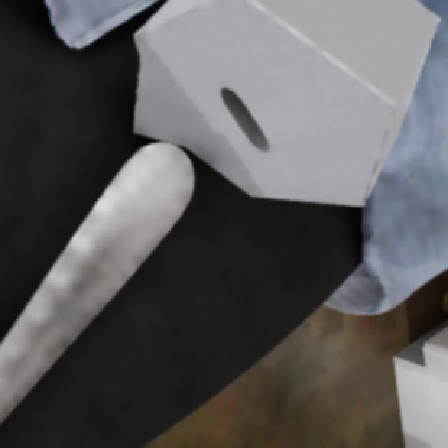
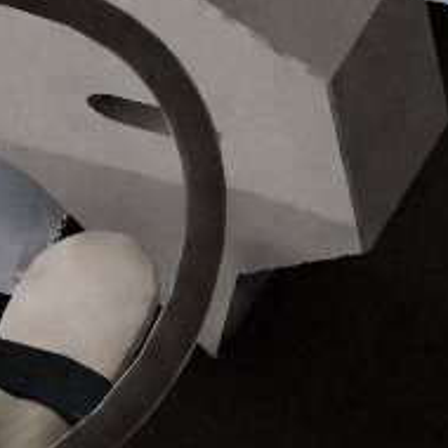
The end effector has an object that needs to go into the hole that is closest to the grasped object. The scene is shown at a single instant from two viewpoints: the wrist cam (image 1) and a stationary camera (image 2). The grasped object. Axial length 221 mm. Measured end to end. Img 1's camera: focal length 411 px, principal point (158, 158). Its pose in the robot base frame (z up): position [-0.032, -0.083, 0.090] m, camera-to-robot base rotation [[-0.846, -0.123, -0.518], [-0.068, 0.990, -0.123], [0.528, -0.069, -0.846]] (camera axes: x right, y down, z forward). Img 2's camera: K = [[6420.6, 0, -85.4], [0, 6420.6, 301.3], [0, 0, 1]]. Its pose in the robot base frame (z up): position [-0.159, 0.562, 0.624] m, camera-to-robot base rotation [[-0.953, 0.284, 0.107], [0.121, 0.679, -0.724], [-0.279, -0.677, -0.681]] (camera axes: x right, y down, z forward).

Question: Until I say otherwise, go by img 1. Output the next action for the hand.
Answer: Swing the object's tail end 7° to the near side, pivoting on its leading end. Shift the object 8 mm right and 9 mm to the near side. Then slide it straight in.
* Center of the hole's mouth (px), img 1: (245, 121)
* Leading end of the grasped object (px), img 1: (183, 152)
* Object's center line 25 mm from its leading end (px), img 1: (123, 230)
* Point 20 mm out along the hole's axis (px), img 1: (203, 181)
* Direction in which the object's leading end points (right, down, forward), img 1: [0.59, -0.75, 0.29]
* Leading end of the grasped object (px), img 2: (117, 235)
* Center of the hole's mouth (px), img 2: (154, 119)
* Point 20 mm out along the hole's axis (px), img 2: (88, 219)
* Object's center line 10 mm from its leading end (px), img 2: (89, 291)
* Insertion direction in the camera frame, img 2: [0.48, -0.71, 0.51]
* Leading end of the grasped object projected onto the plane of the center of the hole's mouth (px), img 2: (157, 173)
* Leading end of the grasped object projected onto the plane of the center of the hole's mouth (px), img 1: (208, 119)
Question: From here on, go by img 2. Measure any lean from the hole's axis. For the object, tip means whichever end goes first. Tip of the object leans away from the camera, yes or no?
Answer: No
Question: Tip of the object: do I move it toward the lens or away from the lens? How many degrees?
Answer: Away from the lens, 4°
